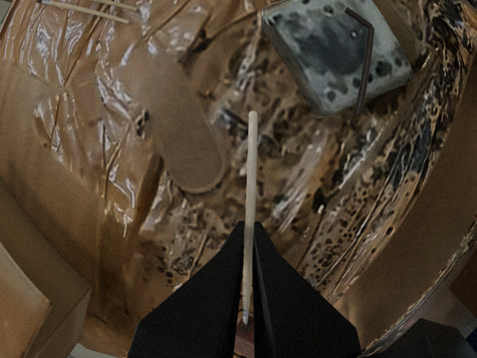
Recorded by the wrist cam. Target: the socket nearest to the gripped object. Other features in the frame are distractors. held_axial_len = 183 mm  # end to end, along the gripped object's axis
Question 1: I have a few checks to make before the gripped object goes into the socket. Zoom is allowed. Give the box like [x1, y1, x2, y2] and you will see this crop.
[190, 258, 290, 358]
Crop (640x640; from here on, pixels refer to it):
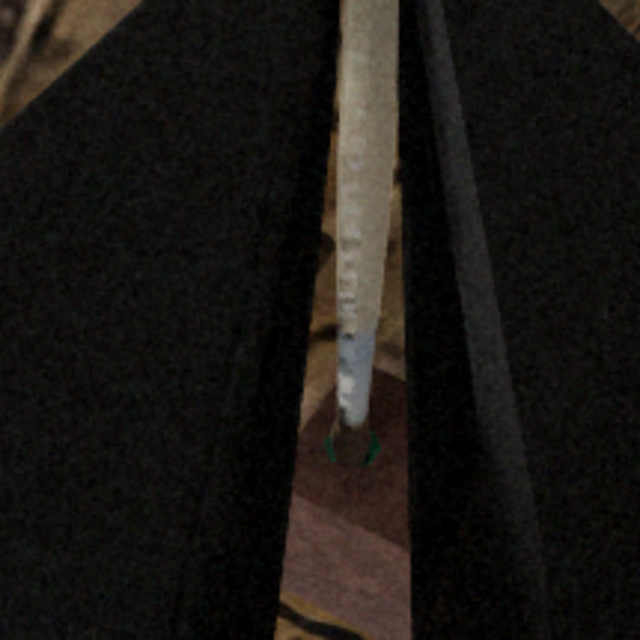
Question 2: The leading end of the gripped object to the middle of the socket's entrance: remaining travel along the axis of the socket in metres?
0.0015 m
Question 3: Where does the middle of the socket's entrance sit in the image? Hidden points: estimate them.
x=352, y=445
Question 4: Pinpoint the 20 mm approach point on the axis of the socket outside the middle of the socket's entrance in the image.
x=358, y=386
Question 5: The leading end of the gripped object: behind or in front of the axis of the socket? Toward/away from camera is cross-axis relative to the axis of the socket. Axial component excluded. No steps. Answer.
In front
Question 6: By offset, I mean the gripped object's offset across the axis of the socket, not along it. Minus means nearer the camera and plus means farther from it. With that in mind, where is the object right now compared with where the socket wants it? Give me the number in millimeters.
-2.9 mm
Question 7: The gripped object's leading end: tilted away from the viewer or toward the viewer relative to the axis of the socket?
Away
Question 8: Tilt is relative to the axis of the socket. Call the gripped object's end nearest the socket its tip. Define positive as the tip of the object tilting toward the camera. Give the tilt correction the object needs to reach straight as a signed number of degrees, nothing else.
2
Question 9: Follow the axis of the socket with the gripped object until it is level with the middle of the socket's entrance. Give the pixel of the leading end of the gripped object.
x=349, y=461
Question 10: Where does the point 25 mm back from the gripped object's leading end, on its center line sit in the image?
x=353, y=387
